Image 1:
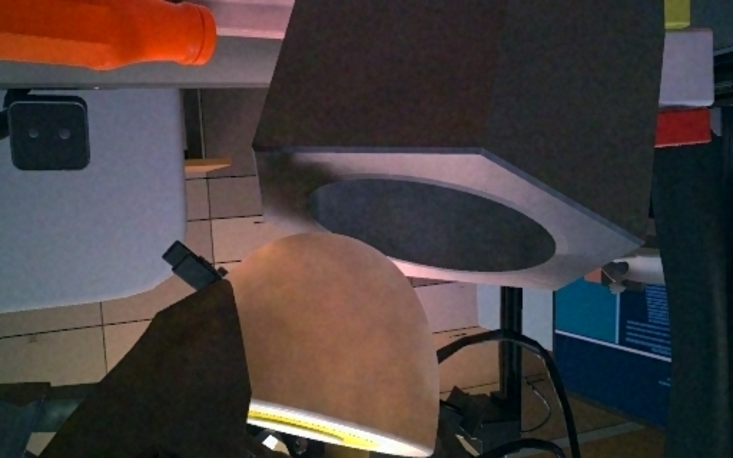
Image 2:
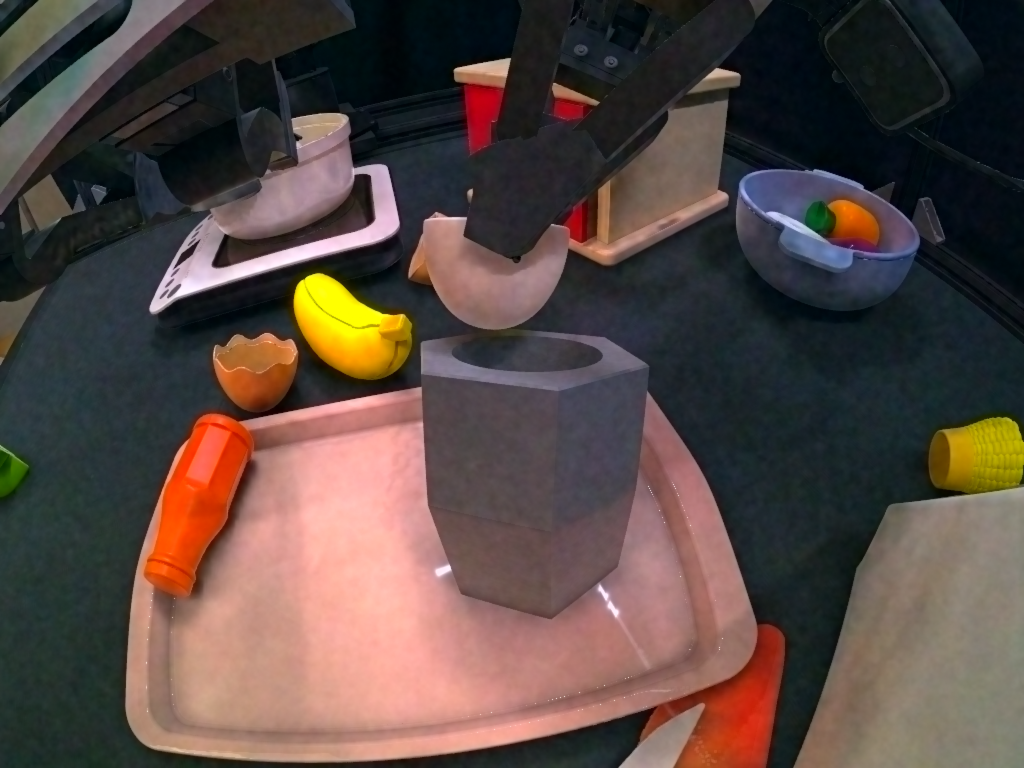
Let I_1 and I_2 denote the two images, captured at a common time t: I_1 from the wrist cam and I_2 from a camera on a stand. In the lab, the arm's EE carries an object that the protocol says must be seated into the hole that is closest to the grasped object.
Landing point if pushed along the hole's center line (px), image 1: (348, 217)
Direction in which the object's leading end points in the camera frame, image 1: [0.21, -0.91, 0.37]
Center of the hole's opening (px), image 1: (427, 232)
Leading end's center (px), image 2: (490, 328)
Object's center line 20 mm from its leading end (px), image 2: (495, 255)
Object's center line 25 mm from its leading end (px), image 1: (303, 399)
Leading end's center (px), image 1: (342, 242)
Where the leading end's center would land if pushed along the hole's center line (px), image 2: (490, 343)
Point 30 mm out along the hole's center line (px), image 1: (389, 424)
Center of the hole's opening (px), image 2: (527, 351)
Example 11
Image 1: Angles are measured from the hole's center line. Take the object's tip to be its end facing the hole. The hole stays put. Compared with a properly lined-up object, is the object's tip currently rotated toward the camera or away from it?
The tip is rotated 4° away from the camera.
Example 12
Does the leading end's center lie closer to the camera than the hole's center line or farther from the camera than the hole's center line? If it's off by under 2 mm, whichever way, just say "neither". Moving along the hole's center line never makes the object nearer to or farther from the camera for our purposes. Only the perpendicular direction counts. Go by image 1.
neither
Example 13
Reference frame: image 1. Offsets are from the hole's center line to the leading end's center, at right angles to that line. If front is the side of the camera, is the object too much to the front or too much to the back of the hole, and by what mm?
Too much to the back, 1 mm.
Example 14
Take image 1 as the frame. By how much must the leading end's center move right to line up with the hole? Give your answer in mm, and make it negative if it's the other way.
13
